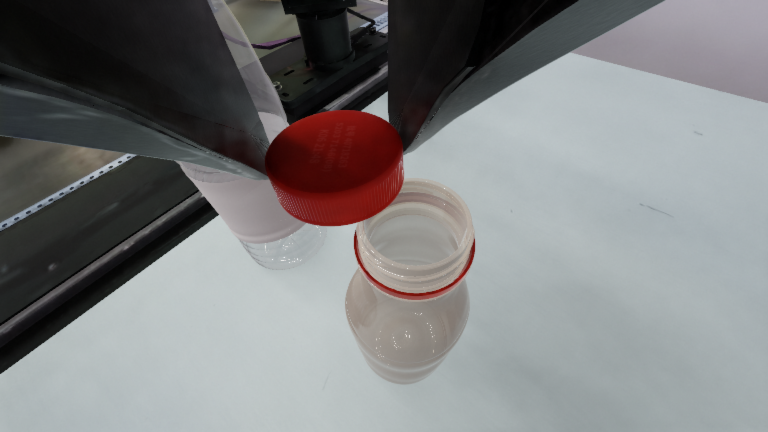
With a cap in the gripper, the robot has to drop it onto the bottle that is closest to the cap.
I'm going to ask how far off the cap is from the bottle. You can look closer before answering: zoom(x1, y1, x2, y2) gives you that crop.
zoom(140, 0, 530, 390)
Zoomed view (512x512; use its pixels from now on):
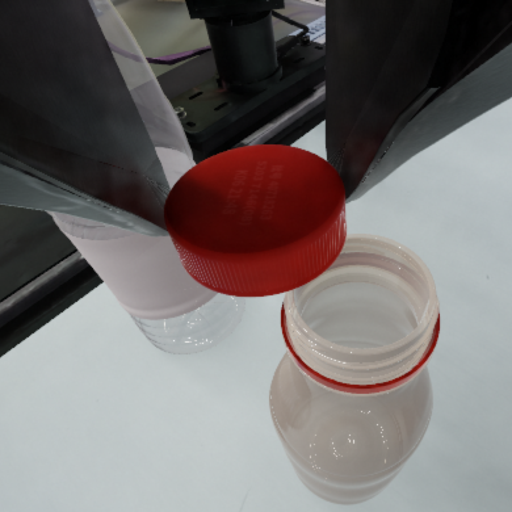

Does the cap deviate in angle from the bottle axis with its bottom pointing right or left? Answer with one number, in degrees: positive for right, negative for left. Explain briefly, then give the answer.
Bottom at [263, 231]
10 mm back along its center line: [255, 197]
If it were straight, that would be at [255, 199]
The difference has a component of 0.1 px left
At about 4.56 px/mm, that's 0.1 / 4.56 = 0.0 mm
Its top leans asin(0.0 / 10) = 0° that way
Answer: 0

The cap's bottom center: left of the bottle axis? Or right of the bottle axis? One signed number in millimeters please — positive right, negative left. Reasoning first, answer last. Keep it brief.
Bottom at [263, 231], bottle at [360, 287]
Gap along the axis ≈ 6.2 mm
Pushed straight on, it lands at [267, 248]
Its miss has a component of 89.3 px left
Scale that way ≈ 4.13 px/mm
Offset = 89.3 / 4.13 = 21.6 mm
Answer: -21.6

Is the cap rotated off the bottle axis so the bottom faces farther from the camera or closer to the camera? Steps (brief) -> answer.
If it were straight, the cap would be seen about 45° from end-on
It's seen about 49° from end-on
Its top leans 49 - 45 = 4° farther from the camera, so its bottom points closer to the camera
Answer: Closer

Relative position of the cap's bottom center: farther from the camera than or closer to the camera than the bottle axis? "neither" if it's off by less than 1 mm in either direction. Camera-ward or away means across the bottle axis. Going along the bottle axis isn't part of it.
Farther

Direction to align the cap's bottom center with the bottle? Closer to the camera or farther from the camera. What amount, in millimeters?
Closer, 14.7 mm

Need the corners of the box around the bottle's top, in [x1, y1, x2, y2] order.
[288, 233, 436, 353]

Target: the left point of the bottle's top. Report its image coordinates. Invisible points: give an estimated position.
[286, 294]

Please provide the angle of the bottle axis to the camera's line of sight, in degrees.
36°

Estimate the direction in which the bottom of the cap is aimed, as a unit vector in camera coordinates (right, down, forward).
[0.05, 0.64, 0.77]
